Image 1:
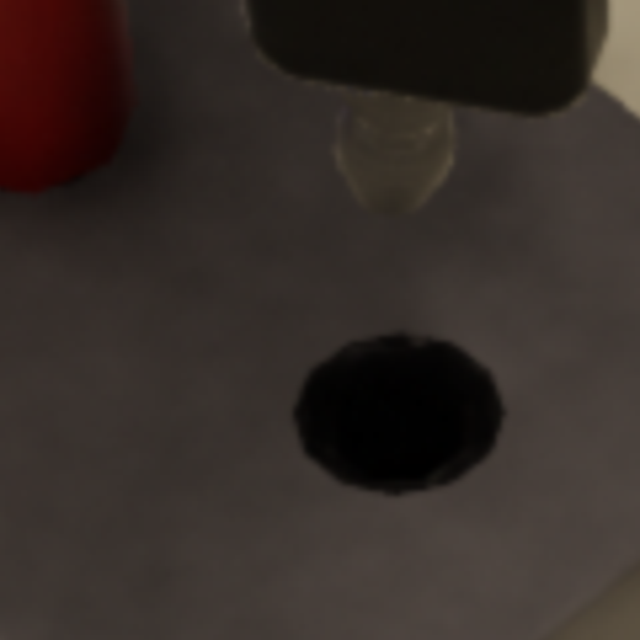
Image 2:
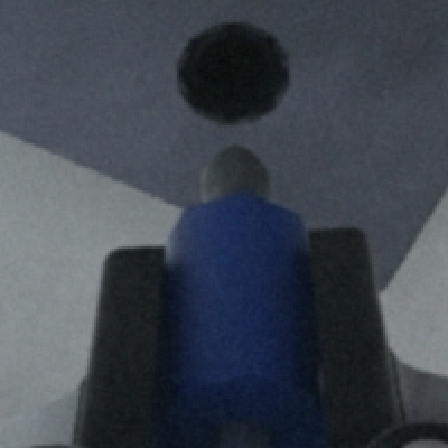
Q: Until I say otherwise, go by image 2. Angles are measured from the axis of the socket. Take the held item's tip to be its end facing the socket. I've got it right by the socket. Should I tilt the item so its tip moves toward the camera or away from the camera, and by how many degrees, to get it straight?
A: Tip away from the camera, 5.5°
